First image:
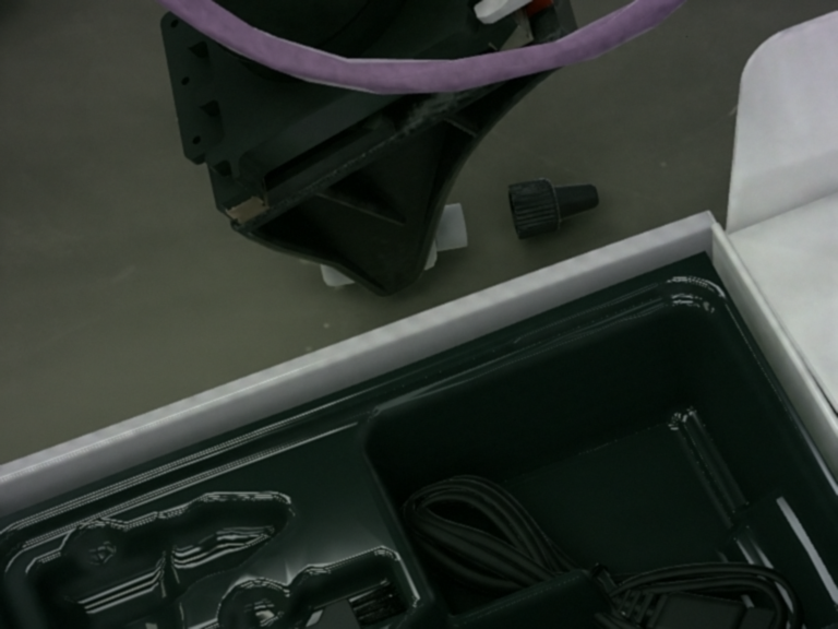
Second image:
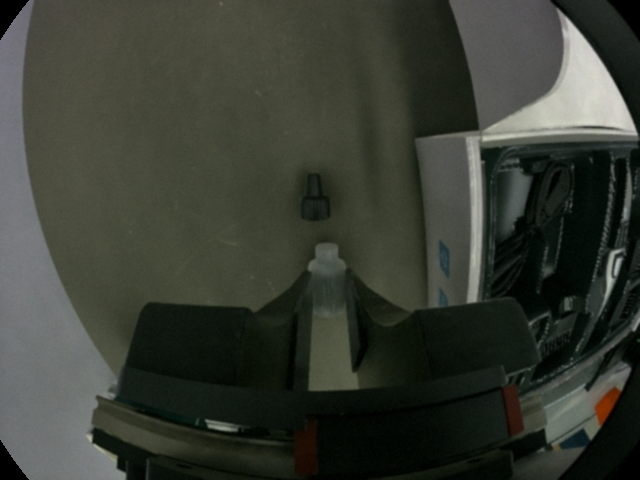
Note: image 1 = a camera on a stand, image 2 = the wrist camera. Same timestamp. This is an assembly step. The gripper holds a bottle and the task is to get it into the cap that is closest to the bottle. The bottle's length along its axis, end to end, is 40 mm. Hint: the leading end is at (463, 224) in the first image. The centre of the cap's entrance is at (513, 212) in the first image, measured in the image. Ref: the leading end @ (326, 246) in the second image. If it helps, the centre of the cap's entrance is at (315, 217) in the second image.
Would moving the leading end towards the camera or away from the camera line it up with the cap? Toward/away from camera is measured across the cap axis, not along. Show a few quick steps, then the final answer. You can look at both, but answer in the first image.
The first image: leading end at (463, 224), cap at (513, 212)
The second image: leading end at (326, 246), cap at (315, 217)
Let g be the gap along the axis, d the offset away from the first image's camera, and s the offset downward in the first image
s ≈ 0.5 mm
In the first image it looks 14.1 mm out along the axis: 1.0 g + 0.08 d = 14.1
In the second image it looks 5.0 mm across the axis (right is positive): -0.59 d + 0.81 s = 5.0
Solving: g = 14.7 mm, d = -7.8 mm
So: Away
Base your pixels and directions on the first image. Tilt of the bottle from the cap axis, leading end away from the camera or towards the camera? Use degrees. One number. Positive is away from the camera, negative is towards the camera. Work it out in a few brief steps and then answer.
If it were straight, the bottle would be seen about 86° from end-on
It's seen about 85° from end-on
Its tail end leans 86 - 85 = 1° towards the camera, so its leading end points away from the camera
So: 1
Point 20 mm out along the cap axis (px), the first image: (442, 227)
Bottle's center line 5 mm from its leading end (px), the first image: (445, 227)
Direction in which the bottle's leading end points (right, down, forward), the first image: [0.98, -0.17, 0.07]
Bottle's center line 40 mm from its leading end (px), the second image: (328, 308)
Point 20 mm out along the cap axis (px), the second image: (317, 251)
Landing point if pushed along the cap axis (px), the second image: (325, 220)
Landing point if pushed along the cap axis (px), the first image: (516, 213)
